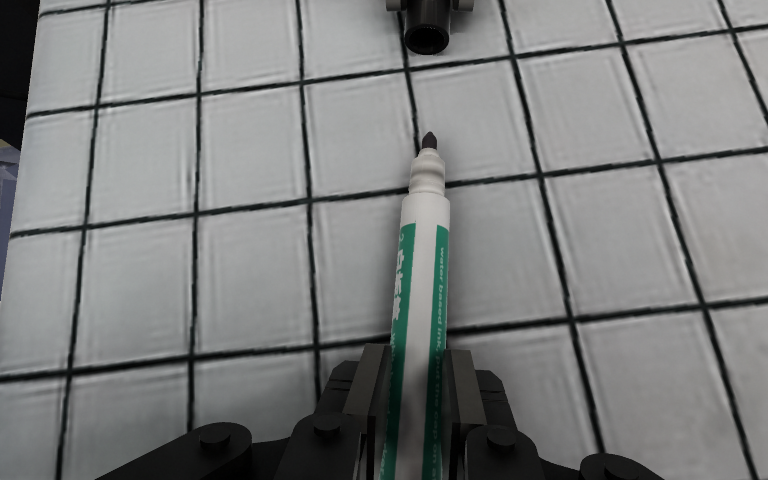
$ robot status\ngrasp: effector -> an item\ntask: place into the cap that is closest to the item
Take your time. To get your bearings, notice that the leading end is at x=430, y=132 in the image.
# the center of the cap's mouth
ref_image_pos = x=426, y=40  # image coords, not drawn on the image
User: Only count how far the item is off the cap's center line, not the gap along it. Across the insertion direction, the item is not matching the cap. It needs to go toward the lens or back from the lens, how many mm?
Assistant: Toward the lens, 3.1 mm.
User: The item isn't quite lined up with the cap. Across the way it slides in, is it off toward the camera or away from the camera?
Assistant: away
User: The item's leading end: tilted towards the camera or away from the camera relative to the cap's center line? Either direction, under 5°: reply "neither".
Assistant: neither
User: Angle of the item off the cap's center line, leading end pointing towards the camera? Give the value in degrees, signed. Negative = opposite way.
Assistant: -3
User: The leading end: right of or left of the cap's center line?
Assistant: right
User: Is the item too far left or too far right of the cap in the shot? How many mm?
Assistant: Right, 2.9 mm
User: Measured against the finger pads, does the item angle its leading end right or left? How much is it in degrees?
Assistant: 0°
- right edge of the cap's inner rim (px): x=444, y=40
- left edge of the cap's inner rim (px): x=409, y=40
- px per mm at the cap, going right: 2.9
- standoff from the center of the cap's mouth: 0.0342 m
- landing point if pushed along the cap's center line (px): x=434, y=47
